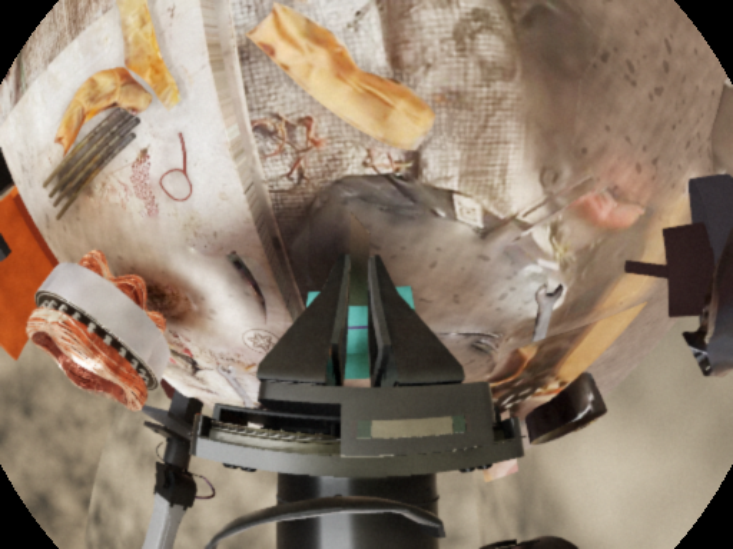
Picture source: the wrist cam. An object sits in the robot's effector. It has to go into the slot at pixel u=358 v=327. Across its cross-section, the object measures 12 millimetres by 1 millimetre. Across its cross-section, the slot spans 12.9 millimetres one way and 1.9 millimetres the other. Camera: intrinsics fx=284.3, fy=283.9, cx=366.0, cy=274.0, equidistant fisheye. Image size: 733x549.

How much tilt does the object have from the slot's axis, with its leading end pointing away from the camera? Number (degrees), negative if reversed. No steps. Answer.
1
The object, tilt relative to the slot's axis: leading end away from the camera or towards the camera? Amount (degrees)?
1° away
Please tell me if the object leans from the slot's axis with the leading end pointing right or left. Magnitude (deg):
6° left
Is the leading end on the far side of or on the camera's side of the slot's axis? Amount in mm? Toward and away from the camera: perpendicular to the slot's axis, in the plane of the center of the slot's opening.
8.8 mm to the far side
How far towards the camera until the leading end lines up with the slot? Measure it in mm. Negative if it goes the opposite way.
8.8
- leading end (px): [357, 305]
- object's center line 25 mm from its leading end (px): [357, 275]
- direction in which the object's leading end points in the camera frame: [-0.03, 0.73, 0.68]
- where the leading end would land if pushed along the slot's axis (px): [359, 316]
